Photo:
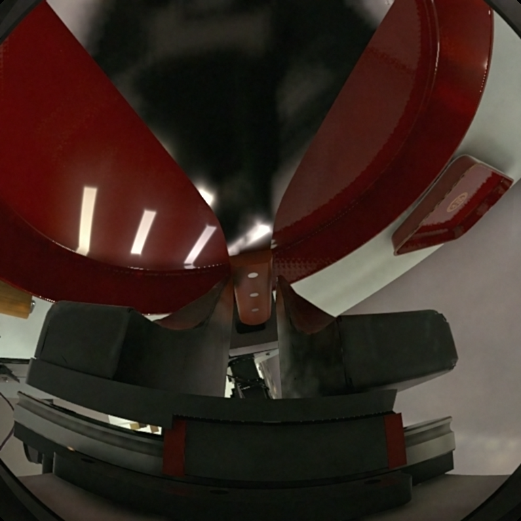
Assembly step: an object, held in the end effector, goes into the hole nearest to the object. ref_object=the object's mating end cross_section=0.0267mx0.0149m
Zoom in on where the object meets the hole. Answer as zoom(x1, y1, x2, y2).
zoom(220, 280, 320, 380)
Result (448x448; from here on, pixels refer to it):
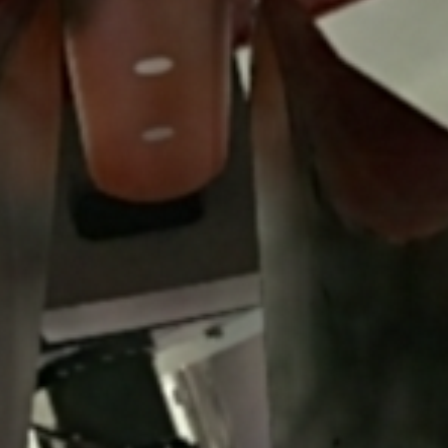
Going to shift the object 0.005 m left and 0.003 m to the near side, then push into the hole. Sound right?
Yes. It's already straight, so go ahead.
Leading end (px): (157, 164)
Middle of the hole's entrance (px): (136, 193)
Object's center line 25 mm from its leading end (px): (154, 125)
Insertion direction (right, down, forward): [-0.01, 0.49, 0.87]
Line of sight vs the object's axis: 17°
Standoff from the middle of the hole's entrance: 0.009 m
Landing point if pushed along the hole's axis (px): (157, 176)
